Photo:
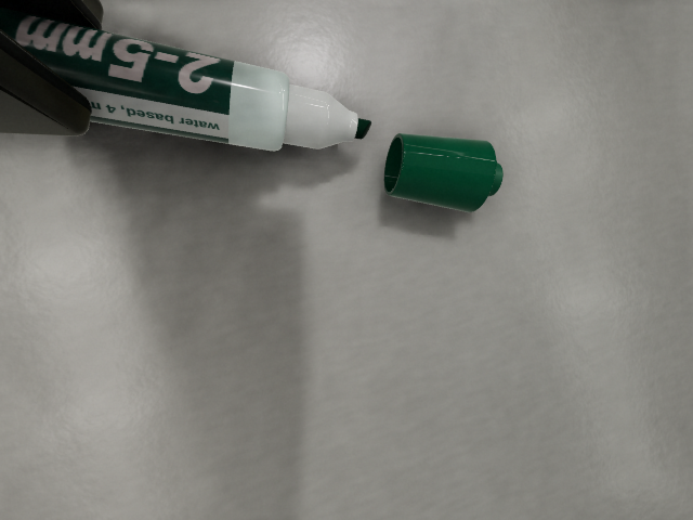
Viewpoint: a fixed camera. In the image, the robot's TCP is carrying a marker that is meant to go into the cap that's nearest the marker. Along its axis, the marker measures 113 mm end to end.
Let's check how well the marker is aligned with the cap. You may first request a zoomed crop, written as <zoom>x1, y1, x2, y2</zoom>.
<zoom>260, 30, 490, 260</zoom>
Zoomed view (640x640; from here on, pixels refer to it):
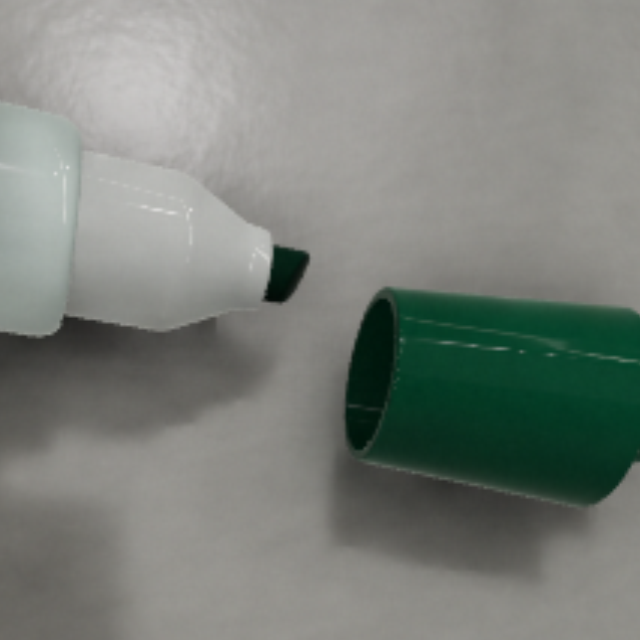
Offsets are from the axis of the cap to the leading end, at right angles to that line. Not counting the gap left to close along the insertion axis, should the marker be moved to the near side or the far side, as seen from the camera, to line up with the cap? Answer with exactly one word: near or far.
near
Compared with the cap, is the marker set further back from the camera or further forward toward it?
Further back
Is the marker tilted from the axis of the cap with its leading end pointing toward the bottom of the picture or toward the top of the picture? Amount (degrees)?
1° down
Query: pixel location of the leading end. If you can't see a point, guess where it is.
(309, 273)
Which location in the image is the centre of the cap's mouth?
(369, 375)
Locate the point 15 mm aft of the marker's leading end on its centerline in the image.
(146, 241)
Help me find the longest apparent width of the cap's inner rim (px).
154
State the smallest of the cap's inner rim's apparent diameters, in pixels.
41
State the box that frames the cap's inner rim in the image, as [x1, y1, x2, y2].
[346, 298, 394, 450]
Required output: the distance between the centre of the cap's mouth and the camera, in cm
9.6 cm
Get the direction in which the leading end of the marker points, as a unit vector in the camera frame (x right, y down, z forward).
[0.96, 0.09, 0.27]
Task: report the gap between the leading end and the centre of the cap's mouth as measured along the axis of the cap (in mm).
6.3
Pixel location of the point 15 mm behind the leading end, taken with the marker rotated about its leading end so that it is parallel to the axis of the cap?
(144, 246)
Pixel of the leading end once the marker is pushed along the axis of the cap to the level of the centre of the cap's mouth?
(375, 284)
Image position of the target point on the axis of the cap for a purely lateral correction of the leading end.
(302, 365)
